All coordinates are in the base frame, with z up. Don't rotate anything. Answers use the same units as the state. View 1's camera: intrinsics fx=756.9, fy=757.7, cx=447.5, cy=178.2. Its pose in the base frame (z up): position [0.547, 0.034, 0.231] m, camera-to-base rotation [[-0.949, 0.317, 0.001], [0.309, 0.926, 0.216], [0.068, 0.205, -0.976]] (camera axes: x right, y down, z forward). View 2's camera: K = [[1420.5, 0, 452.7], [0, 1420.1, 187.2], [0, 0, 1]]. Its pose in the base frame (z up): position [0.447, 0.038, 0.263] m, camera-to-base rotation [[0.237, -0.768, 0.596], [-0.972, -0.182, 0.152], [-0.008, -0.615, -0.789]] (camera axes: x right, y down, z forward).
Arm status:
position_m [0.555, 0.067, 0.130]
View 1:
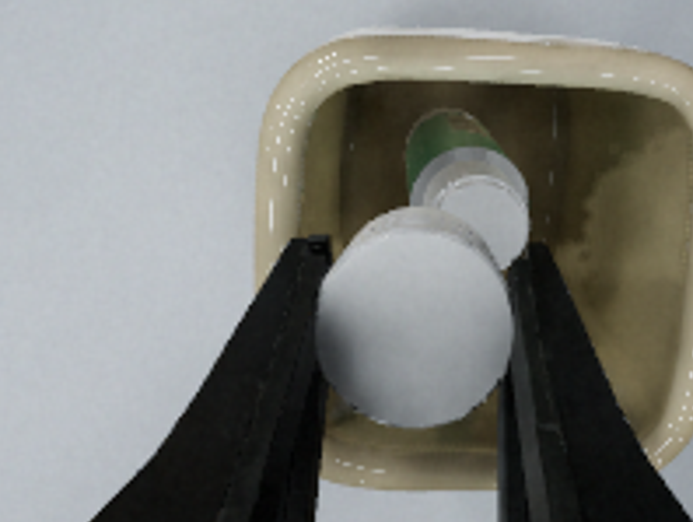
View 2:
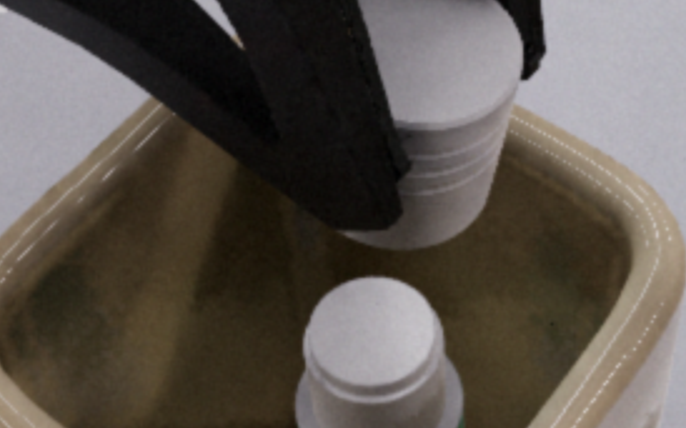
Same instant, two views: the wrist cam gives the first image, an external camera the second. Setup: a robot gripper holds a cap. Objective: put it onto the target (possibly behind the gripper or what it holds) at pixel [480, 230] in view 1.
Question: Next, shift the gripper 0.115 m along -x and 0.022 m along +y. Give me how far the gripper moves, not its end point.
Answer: [-0.115, 0.022, 0.000]
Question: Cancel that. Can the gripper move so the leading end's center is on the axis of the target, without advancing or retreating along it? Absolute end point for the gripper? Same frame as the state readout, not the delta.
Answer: [0.543, 0.068, 0.130]
